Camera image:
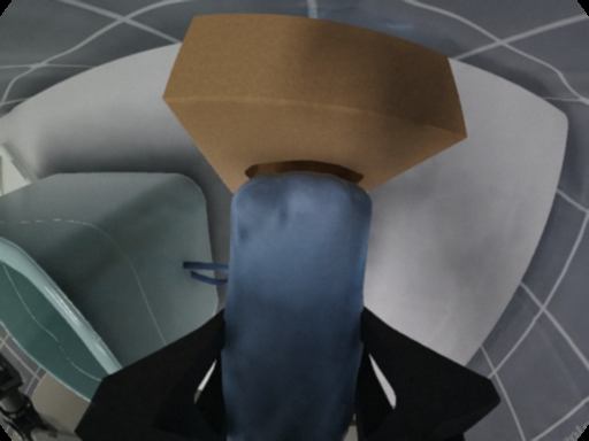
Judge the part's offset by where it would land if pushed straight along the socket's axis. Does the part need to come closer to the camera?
No.
